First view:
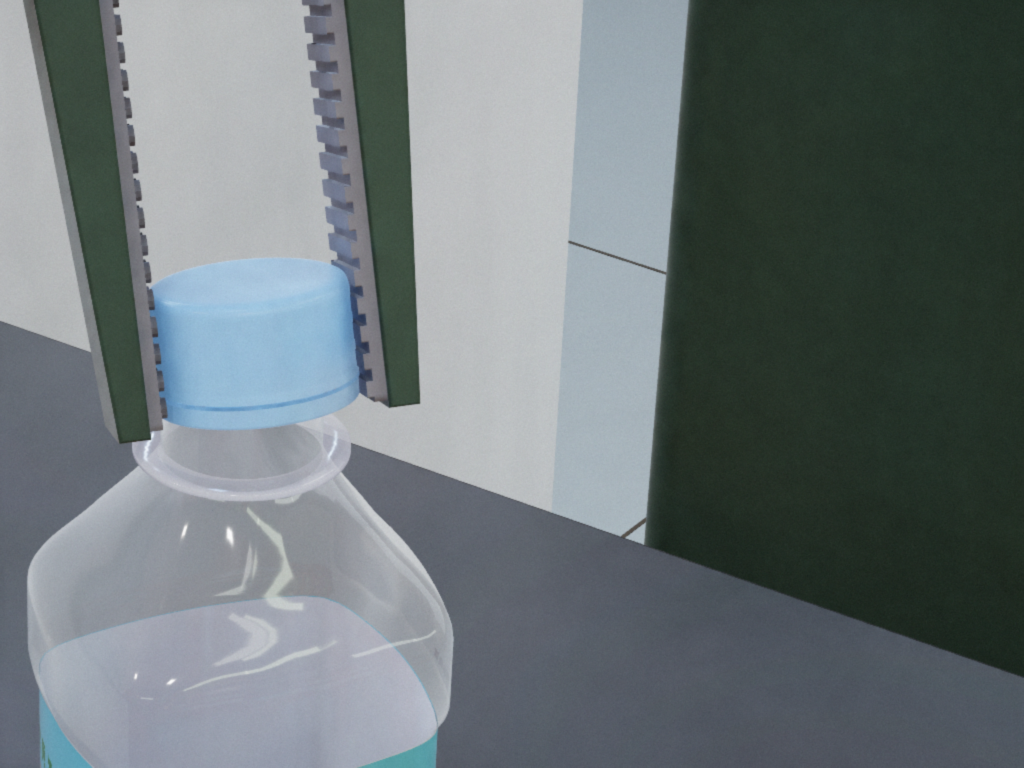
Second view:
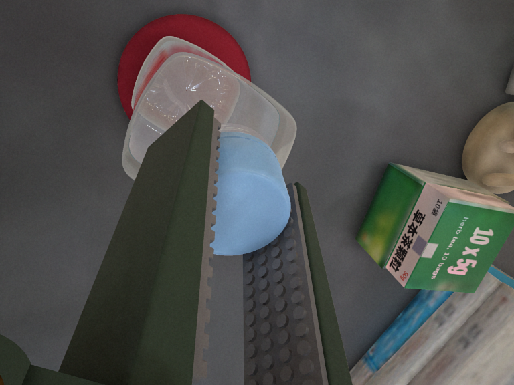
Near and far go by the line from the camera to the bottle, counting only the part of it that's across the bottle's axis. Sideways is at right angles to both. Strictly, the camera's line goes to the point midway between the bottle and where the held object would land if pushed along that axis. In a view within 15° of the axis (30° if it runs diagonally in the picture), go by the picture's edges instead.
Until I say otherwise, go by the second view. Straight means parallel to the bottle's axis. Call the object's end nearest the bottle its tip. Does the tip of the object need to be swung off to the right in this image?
No.

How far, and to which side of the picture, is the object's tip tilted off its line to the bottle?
10° to the right

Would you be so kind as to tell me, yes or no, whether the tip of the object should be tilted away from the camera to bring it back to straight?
Yes

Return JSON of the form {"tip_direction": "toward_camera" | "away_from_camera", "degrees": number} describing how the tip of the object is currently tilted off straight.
{"tip_direction": "toward_camera", "degrees": 9}

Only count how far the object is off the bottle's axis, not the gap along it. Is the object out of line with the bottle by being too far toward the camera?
Yes
